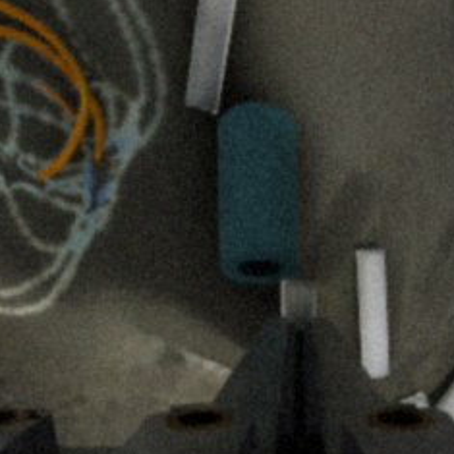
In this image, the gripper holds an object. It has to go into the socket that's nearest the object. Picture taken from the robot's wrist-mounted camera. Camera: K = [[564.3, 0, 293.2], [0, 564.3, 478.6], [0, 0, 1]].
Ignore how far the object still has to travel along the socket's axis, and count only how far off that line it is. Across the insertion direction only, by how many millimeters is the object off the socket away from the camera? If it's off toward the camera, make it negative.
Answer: -2 mm
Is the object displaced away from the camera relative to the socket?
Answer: No
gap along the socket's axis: 0.4 cm
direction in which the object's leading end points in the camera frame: [-0.01, -0.96, -0.28]
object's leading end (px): (298, 279)
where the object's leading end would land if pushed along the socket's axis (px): (298, 264)
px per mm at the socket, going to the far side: 1.9
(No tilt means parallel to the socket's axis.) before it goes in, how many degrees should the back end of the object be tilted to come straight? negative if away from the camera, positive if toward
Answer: +20°
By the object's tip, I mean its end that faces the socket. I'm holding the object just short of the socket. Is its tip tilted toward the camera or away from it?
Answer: Toward the camera.
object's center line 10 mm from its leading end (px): (298, 324)
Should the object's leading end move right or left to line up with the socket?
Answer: left
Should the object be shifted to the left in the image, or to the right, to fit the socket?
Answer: It should be shifted to the left.
